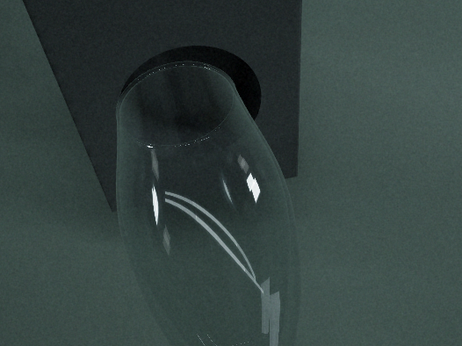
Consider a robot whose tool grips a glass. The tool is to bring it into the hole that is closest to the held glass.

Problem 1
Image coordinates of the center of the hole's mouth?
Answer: x=190, y=107
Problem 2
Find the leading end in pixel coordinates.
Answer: x=177, y=107
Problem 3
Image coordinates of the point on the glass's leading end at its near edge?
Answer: x=168, y=62
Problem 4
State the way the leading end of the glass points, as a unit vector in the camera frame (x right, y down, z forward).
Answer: [-0.20, -0.76, 0.61]
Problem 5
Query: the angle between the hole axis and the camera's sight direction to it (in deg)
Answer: 40°
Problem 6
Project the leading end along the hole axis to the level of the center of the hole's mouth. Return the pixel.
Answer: x=176, y=100
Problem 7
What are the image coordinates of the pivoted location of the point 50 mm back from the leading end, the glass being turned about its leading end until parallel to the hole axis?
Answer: x=193, y=204
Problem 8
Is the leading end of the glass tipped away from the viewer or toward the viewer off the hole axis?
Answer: toward
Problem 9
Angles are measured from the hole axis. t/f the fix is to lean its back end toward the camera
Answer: true
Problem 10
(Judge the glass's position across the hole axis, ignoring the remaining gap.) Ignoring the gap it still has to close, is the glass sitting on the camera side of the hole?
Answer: Yes
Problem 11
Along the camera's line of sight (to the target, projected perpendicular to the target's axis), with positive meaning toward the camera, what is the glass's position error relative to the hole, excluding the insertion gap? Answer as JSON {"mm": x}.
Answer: {"mm": 5.2}
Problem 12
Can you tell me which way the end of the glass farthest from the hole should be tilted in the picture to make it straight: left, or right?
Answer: Left
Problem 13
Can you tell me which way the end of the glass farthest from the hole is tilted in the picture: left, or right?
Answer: Right
